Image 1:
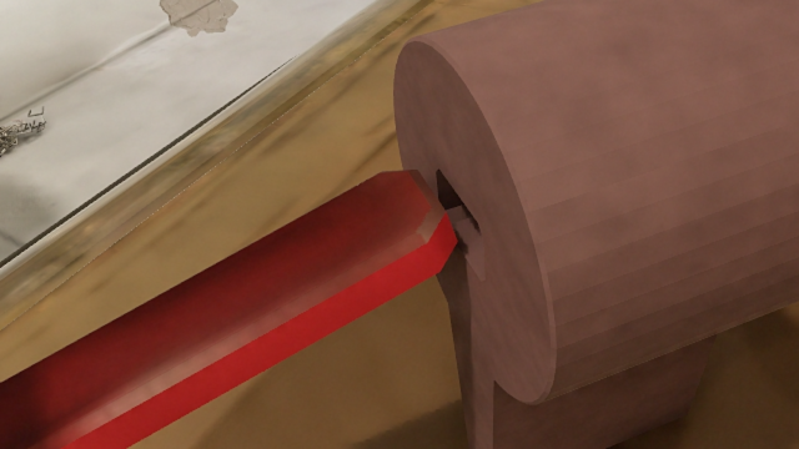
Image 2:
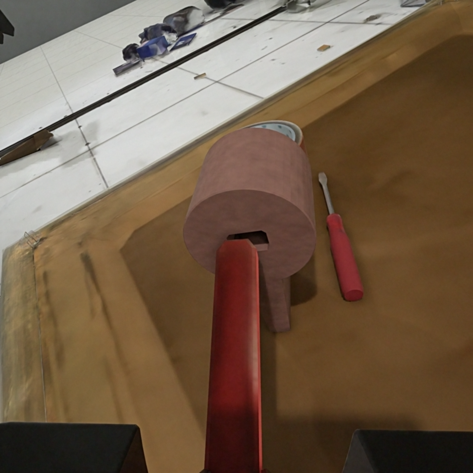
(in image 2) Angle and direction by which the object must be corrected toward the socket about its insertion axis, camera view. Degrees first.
8° counterclockwise
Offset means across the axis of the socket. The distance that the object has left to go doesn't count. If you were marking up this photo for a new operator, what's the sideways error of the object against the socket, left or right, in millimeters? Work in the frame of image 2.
Left, 5.5 mm
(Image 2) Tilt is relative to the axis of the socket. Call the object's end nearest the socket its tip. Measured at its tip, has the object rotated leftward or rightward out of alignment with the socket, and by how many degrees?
Leftward, 5°
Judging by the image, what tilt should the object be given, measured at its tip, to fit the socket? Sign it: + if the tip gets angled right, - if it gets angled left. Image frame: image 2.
5°
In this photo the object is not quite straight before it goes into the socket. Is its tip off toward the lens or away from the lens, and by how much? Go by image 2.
Toward the lens, 13°
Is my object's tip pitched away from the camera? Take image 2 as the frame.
No.
